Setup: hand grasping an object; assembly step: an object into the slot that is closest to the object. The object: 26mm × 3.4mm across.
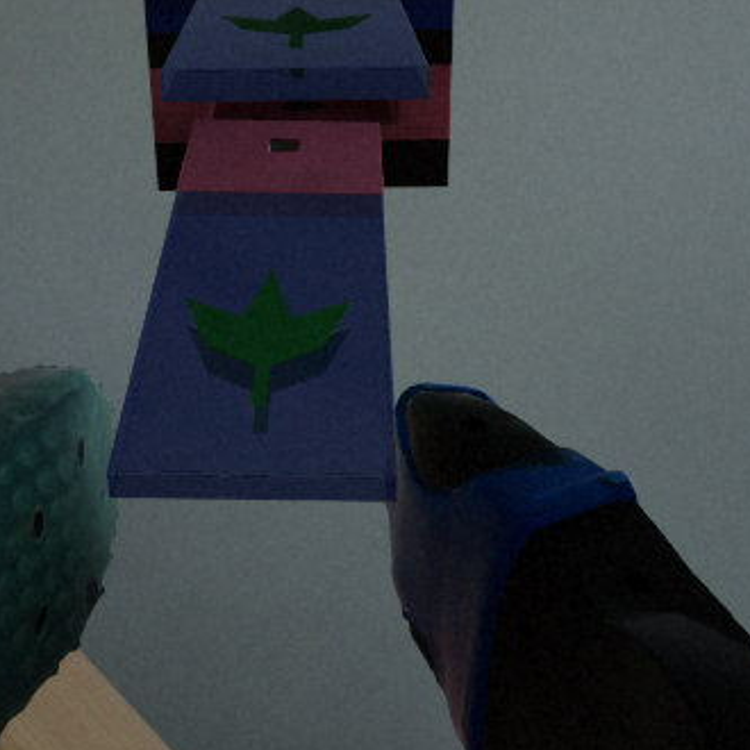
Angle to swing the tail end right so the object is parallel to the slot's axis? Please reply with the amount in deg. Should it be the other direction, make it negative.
1.0

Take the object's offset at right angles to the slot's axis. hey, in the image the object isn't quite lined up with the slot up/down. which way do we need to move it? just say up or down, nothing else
up

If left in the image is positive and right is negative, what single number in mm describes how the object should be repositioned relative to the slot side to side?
-2 mm

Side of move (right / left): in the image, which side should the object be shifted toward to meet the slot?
Right

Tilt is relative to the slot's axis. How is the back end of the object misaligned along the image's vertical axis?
Tilted down

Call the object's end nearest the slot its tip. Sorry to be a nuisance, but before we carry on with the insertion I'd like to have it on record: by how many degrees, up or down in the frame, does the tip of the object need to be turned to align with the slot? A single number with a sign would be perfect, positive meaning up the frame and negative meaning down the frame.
-9.4°

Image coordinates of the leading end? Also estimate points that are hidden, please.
[286, 131]

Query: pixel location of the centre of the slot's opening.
[303, 103]

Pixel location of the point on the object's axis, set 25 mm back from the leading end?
[278, 215]

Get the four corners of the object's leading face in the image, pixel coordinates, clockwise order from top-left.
[193, 118], [379, 121], [379, 143], [194, 140]

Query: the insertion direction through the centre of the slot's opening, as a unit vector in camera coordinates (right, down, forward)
[-0.02, -0.43, 0.90]

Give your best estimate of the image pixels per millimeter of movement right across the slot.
6.8

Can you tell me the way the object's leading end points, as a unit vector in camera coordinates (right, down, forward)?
[0.00, -0.57, 0.82]

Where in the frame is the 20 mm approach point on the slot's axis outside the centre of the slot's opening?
[300, 139]

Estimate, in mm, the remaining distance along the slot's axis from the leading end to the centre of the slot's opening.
Can't tell exactly from nearly end-on: about 0 to 12 mm. A look from the side would settle it.

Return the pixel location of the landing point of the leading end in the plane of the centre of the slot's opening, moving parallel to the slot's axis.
[288, 114]
